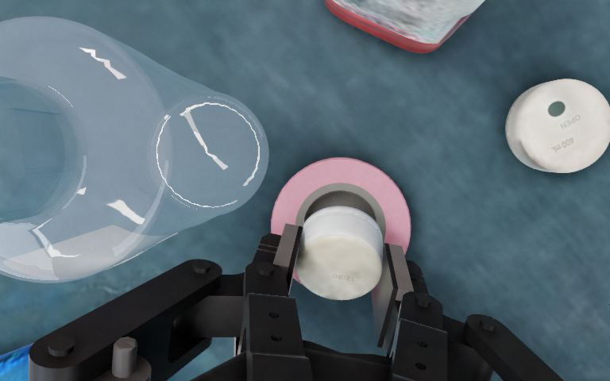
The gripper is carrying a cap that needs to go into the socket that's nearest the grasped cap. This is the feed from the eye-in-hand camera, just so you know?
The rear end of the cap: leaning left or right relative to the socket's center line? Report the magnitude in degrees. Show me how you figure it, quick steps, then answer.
Leading end at (341, 238)
10 mm back along its center line: (339, 255)
If it were straight, that would be at (341, 243)
The difference has a component of 1.7 px left
At about 2.73 px/mm, that's 1.7 / 2.73 = 0.6 mm
Its rear end leans asin(0.6 / 10) = 3° that way, so its leading end points right
Final answer: Left, 3°

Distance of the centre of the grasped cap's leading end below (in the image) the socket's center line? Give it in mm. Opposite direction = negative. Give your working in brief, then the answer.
Leading end at (341, 238), socket at (340, 227)
Gap along the axis ≈ 31.4 mm
Pushed straight in, it lands at (340, 226)
Its miss has a component of 1.1 px up in the image
Scale that way ≈ 2.24 px/mm
Offset = 1.1 / 2.24 = 0.5 mm
Final answer: -0.5

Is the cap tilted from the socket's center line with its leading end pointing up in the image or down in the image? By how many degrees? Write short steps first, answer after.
Leading end at (341, 238)
10 mm back along its center line: (339, 255)
If it were straight, that would be at (341, 243)
The difference has a component of 13.0 px down in the image
At about 2.69 px/mm, that's 13.0 / 2.69 = 4.8 mm
Its rear end leans asin(4.8 / 10) = 29° that way, so its leading end points up in the image
Final answer: Up, 29°

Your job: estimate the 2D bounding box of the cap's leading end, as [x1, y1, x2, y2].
[300, 205, 382, 269]

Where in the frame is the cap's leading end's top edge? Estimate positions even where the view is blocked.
(340, 205)

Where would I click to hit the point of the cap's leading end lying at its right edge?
(382, 240)

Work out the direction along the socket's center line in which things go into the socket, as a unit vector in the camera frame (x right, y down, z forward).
[0.05, -0.08, 1.00]

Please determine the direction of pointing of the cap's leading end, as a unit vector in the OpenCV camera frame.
[0.11, -0.55, 0.83]

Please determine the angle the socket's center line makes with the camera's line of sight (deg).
9°
